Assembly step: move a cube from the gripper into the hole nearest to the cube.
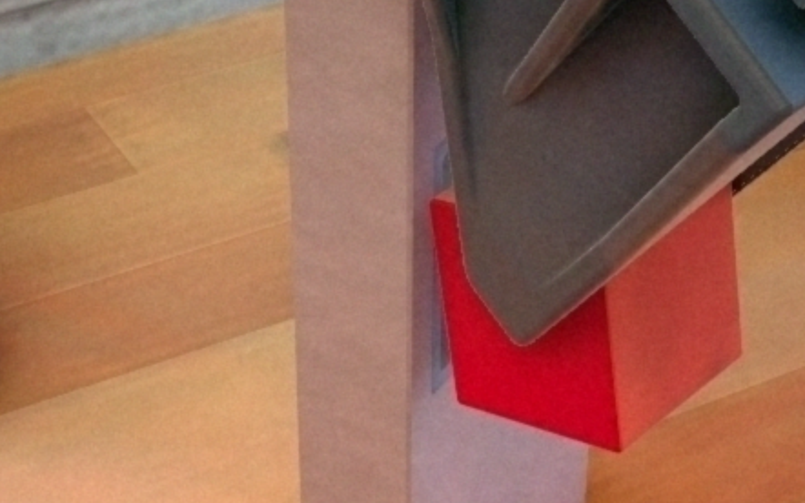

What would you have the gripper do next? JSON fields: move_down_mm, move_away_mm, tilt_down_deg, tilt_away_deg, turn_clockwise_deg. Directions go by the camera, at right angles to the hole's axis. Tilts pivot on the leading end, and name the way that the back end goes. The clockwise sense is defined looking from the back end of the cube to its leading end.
{"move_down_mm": -6.3, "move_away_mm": 5.9, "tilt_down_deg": 3, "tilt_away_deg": 15, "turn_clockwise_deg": -2}
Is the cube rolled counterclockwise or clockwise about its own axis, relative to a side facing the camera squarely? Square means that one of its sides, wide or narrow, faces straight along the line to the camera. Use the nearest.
Counterclockwise
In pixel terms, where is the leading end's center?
[508, 259]
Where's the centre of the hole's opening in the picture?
[500, 208]
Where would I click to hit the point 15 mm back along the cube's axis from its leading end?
[595, 283]
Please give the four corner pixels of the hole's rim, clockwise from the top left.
[443, 155], [561, 44], [550, 254], [439, 373]
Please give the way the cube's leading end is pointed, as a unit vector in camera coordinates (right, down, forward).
[-0.77, -0.23, 0.60]
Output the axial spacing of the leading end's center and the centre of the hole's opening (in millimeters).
6
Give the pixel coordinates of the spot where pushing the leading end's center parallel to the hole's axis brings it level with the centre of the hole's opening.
[470, 246]
